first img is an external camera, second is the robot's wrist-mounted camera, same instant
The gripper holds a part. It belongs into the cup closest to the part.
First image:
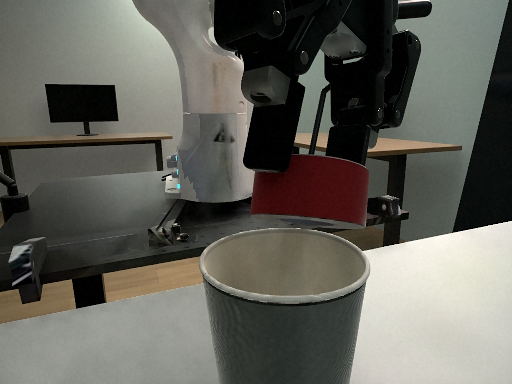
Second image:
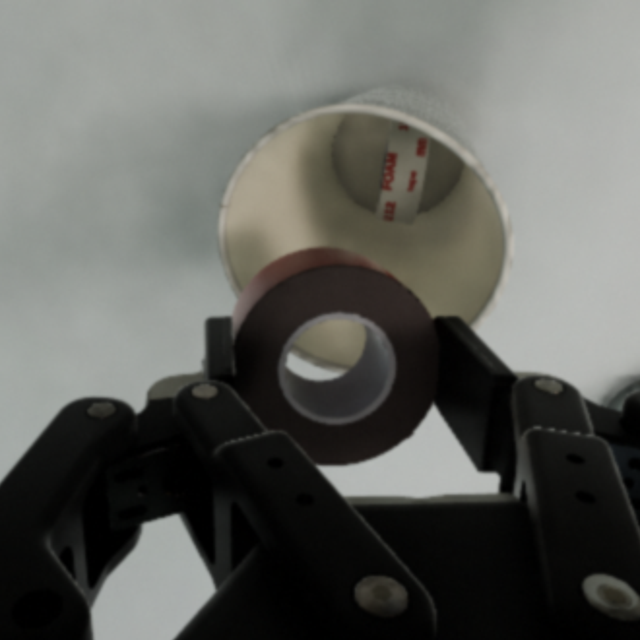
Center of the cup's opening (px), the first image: x=283, y=256
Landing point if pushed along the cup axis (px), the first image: x=305, y=270
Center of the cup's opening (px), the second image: x=354, y=249
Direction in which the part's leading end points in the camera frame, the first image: [-0.11, 0.98, -0.15]
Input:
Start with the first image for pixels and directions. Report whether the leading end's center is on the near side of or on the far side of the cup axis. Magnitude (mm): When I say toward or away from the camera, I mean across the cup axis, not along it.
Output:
15.7 mm to the near side
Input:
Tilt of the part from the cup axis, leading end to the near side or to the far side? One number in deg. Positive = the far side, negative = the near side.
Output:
-23
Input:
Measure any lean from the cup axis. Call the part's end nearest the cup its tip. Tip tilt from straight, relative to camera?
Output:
23° toward the camera.
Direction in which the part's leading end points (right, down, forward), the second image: [-0.01, -0.19, 0.98]
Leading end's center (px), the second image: x=321, y=338
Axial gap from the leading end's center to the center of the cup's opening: 24.2 mm
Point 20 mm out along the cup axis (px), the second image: x=342, y=274
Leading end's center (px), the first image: x=306, y=222
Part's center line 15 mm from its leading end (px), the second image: x=330, y=356
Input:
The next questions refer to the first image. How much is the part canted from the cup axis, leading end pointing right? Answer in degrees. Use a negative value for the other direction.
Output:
-5
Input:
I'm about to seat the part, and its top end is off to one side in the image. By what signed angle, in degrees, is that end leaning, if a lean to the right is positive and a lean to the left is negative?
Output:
5°
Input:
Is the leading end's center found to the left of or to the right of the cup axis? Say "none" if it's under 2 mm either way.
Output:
Right
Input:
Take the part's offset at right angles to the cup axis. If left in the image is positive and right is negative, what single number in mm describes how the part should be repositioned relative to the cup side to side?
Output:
+11.3 mm
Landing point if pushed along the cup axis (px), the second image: x=337, y=303
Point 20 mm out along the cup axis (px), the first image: x=283, y=220
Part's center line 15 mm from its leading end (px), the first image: x=309, y=190
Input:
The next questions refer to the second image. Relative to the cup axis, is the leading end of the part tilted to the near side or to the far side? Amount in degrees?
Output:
17 deg to the far side
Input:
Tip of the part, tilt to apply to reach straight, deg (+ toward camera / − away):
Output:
17°
